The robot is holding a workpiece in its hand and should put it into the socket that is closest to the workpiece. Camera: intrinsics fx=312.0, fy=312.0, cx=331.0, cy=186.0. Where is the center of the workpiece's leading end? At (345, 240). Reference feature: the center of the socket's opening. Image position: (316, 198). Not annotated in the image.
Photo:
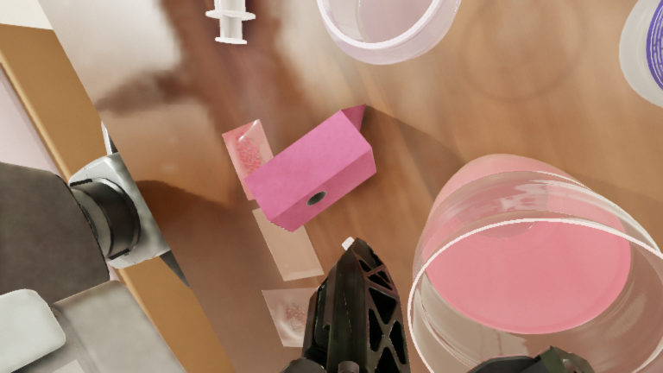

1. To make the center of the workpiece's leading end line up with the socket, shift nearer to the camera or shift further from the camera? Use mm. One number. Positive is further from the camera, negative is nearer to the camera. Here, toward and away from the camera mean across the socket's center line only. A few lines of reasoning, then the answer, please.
Leading end at (345, 240), socket at (316, 198)
Gap along the axis ≈ 25.1 mm
Pushed straight in, it lands at (318, 201)
Its miss has a component of 3.4 px further from the camera
Scale that way ≈ 0.68 px/mm
Offset = 3.4 / 0.68 = 5.0 mm
Final answer: -5.0
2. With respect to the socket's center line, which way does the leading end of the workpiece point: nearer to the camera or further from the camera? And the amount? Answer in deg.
nearer, 12°
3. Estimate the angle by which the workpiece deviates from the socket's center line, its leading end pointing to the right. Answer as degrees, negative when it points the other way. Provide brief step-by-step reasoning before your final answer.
Leading end at (345, 240)
10 mm back along its center line: (359, 255)
If it were straight, that would be at (357, 257)
The difference has a component of 3.0 px to the right
At about 2.06 px/mm, that's 3.0 / 2.06 = 1.5 mm
Its tail end leans asin(1.5 / 10) = 9° that way, so its leading end points to the left
Final answer: -9
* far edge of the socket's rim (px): (318, 201)
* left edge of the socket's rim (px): (307, 204)
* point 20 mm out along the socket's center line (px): (338, 230)
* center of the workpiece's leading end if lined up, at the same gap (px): (344, 239)
